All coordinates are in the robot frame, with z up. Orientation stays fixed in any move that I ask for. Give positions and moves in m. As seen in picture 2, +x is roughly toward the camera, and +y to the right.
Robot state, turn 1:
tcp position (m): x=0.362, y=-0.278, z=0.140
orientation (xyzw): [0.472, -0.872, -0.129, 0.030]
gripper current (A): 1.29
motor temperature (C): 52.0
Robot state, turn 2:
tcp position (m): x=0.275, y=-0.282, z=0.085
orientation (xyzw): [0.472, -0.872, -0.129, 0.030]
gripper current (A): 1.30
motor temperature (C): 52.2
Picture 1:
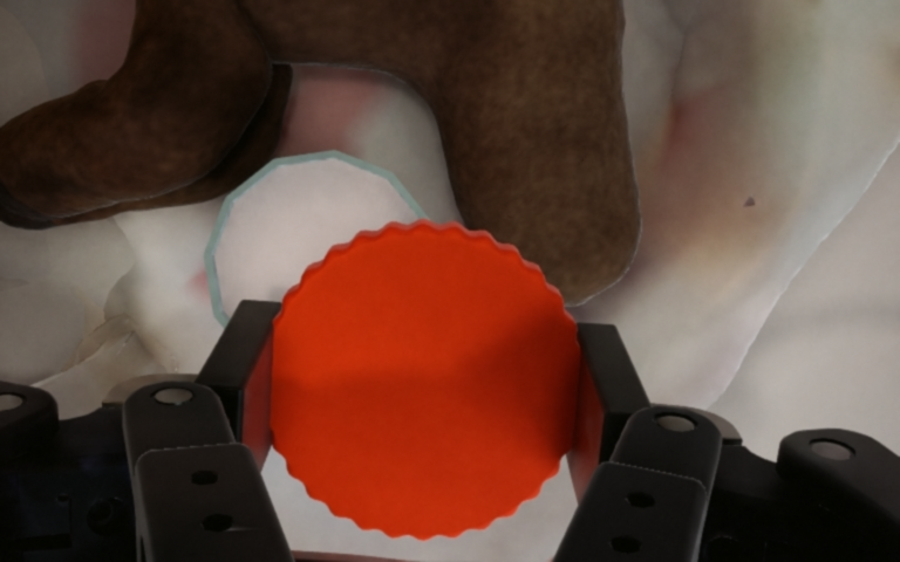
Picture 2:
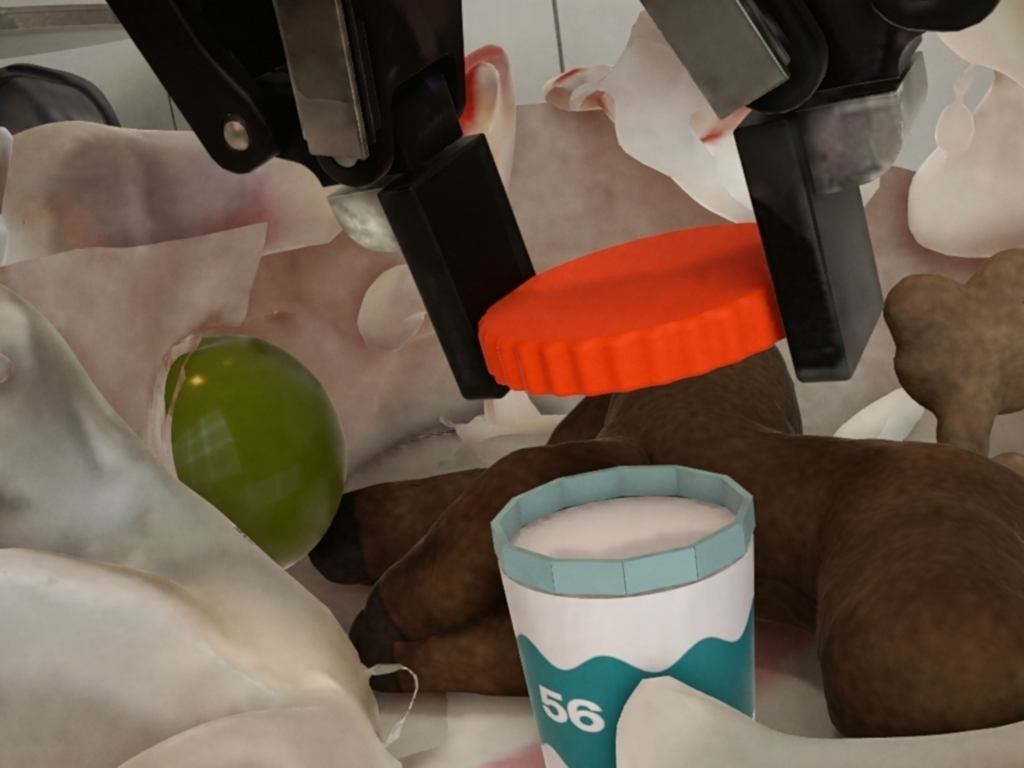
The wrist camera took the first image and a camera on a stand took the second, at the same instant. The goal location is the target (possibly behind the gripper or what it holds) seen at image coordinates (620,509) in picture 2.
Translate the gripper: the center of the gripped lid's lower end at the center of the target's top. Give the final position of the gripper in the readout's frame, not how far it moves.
x=0.253, y=-0.289, z=0.048
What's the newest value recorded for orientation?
[0.472, -0.872, -0.129, 0.030]
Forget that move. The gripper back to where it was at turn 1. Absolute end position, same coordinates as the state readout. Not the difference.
x=0.362, y=-0.278, z=0.140
